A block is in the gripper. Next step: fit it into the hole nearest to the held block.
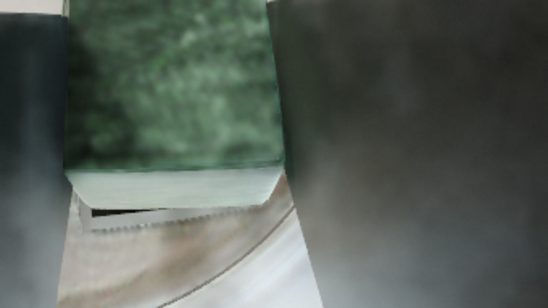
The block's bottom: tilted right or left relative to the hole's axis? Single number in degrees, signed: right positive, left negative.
1

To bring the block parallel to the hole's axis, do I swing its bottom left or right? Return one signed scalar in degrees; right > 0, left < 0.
-1

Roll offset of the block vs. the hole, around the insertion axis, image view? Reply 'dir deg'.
cw 8

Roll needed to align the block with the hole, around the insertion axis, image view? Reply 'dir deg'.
ccw 8

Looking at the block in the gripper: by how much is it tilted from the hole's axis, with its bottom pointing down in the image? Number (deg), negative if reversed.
1

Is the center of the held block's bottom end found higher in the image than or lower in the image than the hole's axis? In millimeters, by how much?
2.9 mm lower
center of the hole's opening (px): x=161, y=130
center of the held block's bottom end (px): x=171, y=122
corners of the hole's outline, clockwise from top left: x=61, y=65, x=233, y=36, x=274, y=204, x=81, y=235
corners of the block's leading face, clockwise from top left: x=88, y=49, x=249, y=40, x=268, y=206, x=87, y=211

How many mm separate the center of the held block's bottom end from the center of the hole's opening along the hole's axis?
Can't tell exactly when looking along the axis: roughly 12 to 27 mm. A look from the side would help.
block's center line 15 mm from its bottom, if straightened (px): x=170, y=97
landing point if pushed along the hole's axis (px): x=173, y=145
